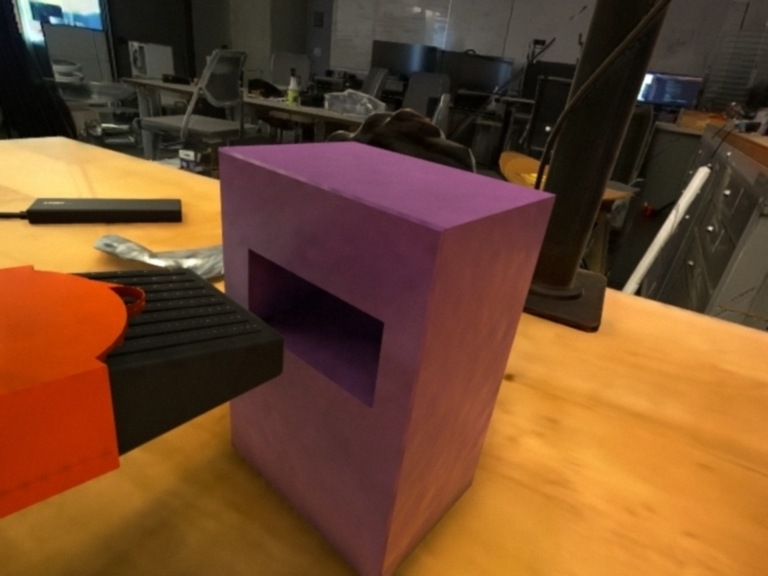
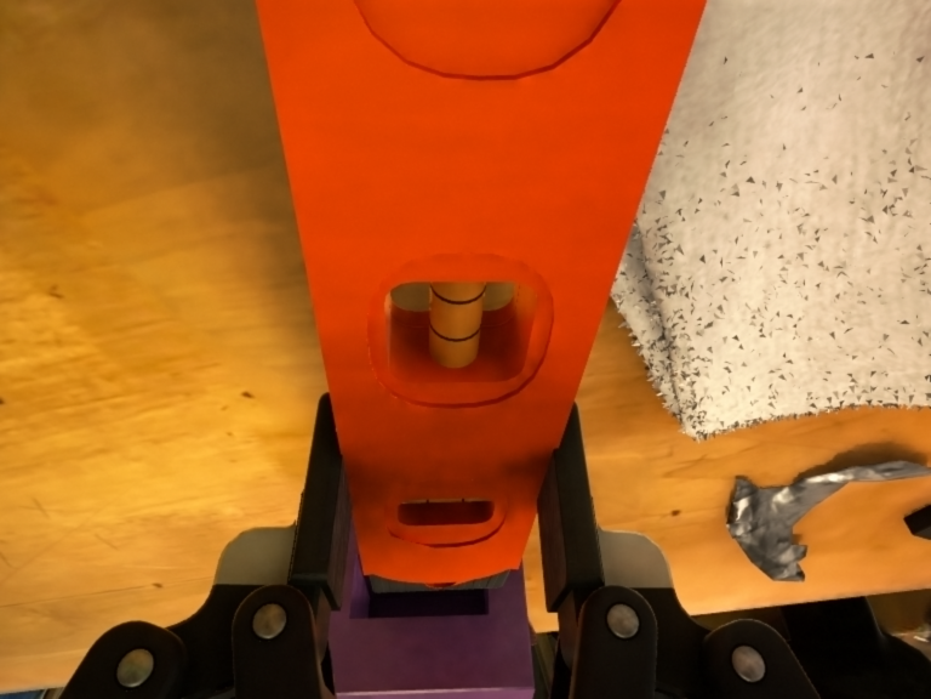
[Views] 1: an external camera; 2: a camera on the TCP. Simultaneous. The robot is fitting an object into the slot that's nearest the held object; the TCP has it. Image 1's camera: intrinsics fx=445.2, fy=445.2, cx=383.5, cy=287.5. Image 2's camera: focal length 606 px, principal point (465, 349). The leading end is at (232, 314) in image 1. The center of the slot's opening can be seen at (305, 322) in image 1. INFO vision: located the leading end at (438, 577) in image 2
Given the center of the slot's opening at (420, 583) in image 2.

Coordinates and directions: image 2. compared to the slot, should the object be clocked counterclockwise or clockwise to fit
clockwise
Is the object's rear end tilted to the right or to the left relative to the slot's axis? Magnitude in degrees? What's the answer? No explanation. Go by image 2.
3° right
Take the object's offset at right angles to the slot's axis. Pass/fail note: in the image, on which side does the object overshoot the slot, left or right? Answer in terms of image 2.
Right
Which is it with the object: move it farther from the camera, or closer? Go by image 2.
Move it farther from the camera, 5.2 mm.
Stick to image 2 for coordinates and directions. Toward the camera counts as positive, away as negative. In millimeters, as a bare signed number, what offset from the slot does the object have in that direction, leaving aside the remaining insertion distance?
5.2
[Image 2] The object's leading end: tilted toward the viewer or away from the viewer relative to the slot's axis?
Away
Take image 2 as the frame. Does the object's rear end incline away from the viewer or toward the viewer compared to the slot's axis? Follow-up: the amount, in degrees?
3° toward
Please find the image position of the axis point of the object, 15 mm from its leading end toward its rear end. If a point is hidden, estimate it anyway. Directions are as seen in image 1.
(158, 333)
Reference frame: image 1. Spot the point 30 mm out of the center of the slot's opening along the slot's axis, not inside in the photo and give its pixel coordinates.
(176, 375)
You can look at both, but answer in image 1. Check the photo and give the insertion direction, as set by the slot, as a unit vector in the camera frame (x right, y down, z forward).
[0.65, -0.26, 0.71]
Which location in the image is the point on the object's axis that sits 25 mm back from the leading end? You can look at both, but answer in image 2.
(440, 545)
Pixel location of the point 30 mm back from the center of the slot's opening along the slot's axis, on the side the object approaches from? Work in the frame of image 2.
(414, 542)
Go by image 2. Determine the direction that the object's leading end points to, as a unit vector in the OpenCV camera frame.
[-0.06, 0.65, 0.76]
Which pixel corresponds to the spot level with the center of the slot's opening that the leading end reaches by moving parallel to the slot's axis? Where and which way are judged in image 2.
(439, 596)
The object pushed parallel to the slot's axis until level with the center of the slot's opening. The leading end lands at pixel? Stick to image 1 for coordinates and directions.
(288, 295)
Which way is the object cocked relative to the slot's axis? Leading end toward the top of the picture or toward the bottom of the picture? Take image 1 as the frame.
Down
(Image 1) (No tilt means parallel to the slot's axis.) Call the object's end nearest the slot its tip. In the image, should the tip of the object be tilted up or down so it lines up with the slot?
up
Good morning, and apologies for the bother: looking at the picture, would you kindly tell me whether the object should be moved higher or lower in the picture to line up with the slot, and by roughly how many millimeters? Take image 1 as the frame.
Lower, by 7.3 mm
